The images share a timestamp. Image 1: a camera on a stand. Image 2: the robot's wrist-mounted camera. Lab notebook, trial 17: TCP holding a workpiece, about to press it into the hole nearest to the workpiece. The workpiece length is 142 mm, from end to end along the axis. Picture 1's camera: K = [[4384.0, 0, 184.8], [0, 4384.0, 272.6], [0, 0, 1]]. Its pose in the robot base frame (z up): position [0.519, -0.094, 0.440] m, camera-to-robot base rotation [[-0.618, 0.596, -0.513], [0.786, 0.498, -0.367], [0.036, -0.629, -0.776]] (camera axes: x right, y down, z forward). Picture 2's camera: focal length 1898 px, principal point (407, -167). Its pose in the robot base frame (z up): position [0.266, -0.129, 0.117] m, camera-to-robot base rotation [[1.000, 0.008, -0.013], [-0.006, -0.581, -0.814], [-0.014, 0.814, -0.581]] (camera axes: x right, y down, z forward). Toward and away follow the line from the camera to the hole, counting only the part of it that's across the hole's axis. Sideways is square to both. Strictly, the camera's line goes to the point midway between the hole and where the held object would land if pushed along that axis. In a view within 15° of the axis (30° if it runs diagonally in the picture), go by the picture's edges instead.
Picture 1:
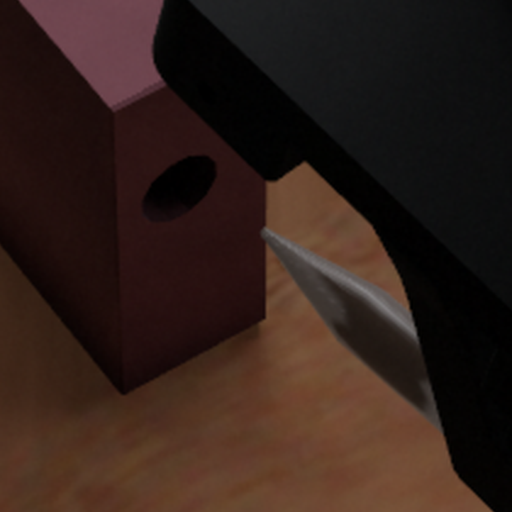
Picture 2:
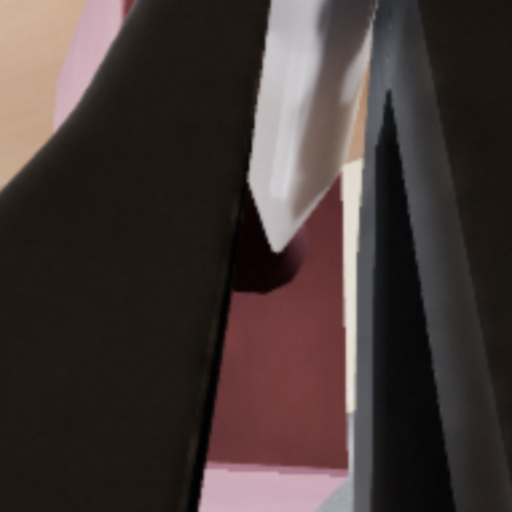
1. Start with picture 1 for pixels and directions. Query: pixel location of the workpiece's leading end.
(263, 230)

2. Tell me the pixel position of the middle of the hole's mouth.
(179, 189)

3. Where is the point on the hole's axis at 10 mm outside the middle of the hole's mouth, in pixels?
(226, 245)

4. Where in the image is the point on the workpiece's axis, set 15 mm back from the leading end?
(355, 311)

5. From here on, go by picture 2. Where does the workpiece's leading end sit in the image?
(277, 246)

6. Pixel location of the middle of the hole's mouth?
(251, 237)

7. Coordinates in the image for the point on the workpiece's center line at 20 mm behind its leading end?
(298, 122)

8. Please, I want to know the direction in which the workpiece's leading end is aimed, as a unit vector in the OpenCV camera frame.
[-0.13, 0.62, 0.77]

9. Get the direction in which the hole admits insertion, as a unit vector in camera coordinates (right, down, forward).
[-0.31, 0.55, 0.78]

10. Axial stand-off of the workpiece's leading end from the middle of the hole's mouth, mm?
15.1 mm

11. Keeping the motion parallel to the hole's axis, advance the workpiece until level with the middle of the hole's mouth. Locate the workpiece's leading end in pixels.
(232, 313)

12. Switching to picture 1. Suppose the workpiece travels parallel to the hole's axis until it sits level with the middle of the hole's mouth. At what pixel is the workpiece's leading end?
(189, 145)

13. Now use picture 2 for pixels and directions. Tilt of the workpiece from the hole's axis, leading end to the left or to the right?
Right

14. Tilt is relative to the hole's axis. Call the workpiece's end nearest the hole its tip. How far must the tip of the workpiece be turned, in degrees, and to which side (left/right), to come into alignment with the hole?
10 degrees, left

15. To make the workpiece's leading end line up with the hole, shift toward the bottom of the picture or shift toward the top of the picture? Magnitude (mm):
7.2 mm up

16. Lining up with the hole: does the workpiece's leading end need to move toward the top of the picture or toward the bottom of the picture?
Up

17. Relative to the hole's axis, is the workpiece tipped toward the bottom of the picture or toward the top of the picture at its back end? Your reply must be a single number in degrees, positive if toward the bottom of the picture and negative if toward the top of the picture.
-4

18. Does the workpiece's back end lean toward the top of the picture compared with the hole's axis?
Yes

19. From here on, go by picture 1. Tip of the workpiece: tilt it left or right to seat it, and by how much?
Right by 8°

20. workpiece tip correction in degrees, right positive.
8
